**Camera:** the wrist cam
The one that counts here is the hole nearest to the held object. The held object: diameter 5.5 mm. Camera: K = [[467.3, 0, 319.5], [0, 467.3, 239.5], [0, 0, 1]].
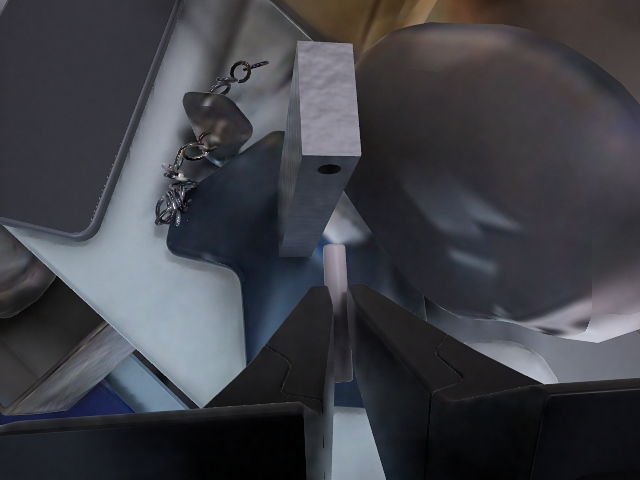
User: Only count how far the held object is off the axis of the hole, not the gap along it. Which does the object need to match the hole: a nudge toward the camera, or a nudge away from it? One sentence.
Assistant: It needs a nudge toward the camera.
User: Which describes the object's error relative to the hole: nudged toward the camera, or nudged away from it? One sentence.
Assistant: It's nudged away from the camera.
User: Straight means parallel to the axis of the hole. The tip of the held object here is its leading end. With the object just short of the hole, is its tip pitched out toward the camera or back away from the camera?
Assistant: Out toward the camera
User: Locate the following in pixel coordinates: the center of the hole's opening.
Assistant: [329, 169]
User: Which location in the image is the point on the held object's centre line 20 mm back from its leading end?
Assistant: [338, 326]
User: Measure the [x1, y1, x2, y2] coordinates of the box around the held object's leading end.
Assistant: [322, 243, 344, 247]
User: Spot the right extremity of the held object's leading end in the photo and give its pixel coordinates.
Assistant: [345, 244]
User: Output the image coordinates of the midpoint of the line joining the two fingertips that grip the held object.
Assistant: [334, 306]
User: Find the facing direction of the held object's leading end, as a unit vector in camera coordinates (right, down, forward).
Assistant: [-0.05, -0.98, 0.20]
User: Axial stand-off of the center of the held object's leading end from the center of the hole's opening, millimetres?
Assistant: 19.9 mm
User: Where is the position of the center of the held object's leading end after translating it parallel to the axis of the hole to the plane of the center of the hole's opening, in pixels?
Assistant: [329, 172]
